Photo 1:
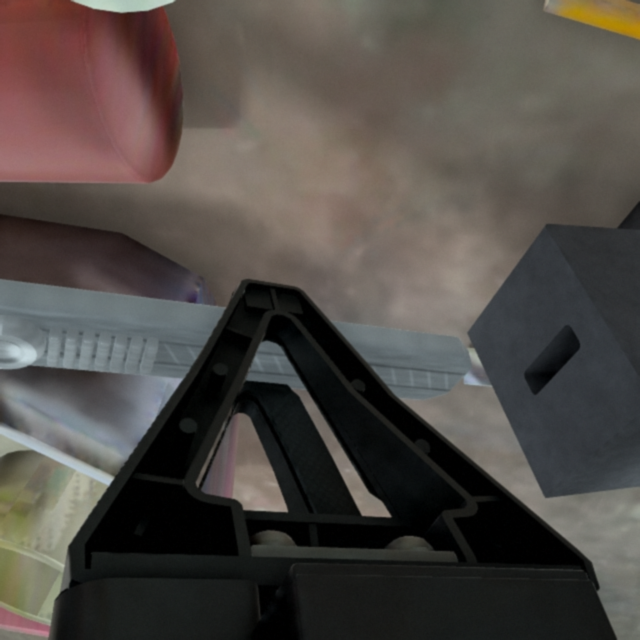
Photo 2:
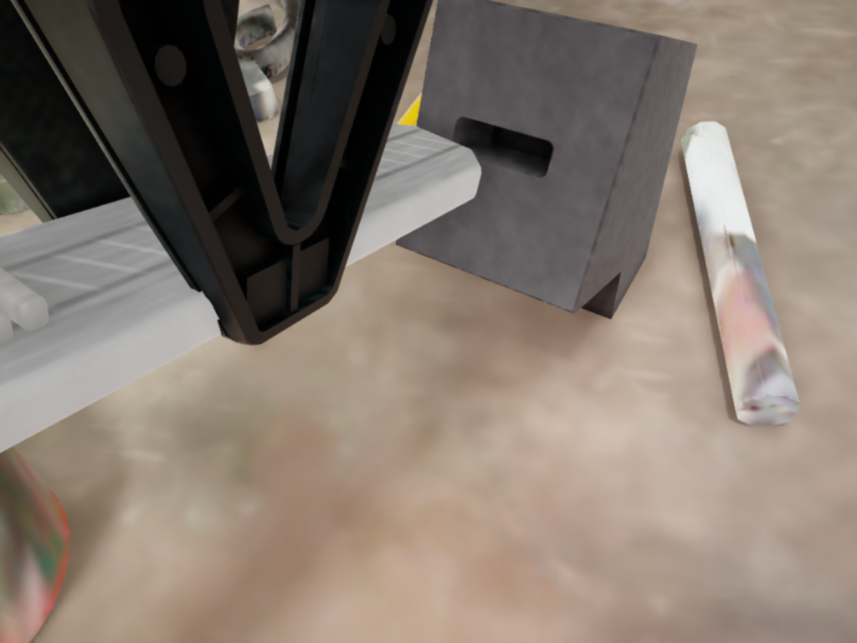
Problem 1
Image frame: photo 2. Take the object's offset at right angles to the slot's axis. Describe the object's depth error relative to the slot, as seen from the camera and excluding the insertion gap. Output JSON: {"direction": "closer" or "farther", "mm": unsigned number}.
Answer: {"direction": "closer", "mm": 2}
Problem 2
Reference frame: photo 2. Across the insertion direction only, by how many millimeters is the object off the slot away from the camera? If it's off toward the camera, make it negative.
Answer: -2 mm
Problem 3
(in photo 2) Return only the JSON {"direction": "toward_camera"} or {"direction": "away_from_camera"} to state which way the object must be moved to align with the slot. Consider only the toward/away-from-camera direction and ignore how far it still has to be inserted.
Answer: {"direction": "away_from_camera"}
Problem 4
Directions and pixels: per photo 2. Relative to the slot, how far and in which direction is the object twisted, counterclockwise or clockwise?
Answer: It's twisted 5.0° clockwise.
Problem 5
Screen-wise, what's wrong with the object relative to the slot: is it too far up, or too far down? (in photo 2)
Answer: It's too far up on the screen.
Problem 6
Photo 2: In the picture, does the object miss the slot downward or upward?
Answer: It misses upward in the picture.
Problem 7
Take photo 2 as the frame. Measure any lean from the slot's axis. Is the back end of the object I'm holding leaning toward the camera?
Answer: No.
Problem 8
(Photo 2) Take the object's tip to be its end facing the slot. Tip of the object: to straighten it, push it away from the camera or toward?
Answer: Away
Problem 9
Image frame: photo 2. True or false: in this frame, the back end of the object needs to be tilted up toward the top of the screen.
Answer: True
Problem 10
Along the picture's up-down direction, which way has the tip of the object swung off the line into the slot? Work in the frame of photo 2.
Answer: Upward
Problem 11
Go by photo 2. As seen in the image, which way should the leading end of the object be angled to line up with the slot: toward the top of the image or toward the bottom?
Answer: bottom
